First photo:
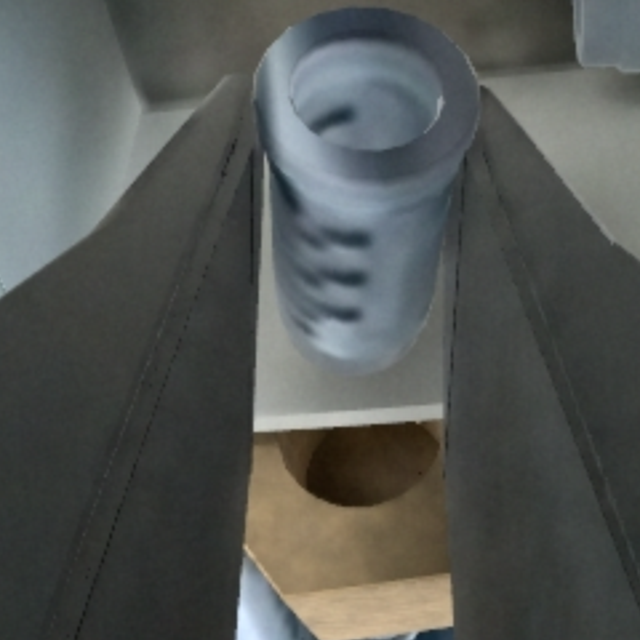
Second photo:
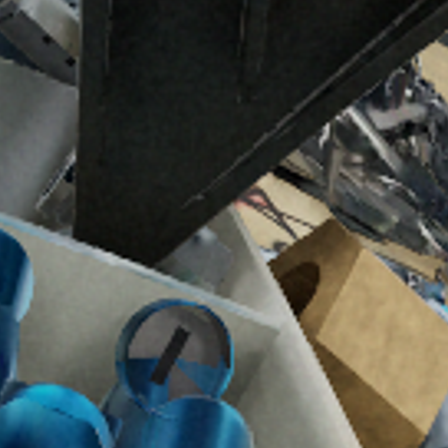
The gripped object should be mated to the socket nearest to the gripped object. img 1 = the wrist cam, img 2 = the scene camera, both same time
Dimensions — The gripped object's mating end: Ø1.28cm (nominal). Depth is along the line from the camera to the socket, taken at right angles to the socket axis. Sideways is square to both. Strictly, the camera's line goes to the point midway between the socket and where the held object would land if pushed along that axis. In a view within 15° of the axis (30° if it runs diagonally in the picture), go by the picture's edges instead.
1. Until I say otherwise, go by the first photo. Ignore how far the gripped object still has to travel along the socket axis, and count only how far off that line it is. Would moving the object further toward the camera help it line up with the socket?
Yes
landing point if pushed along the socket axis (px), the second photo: [261, 322]
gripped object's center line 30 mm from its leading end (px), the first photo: [367, 87]
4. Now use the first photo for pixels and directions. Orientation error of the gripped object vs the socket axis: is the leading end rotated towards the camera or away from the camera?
towards
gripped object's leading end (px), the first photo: [352, 316]
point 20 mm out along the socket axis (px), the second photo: [197, 224]
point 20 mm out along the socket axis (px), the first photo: [332, 340]
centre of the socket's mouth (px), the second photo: [287, 299]
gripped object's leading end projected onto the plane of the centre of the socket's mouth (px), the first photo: [365, 365]
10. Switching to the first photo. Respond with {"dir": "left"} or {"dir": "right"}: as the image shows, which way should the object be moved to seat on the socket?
{"dir": "left"}
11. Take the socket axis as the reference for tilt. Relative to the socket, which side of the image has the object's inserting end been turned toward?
Left
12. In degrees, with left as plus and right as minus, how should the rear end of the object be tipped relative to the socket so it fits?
+9°
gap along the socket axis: 11 mm
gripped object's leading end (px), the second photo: [212, 281]
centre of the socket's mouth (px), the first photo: [359, 426]
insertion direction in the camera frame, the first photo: [0.03, 0.53, 0.85]
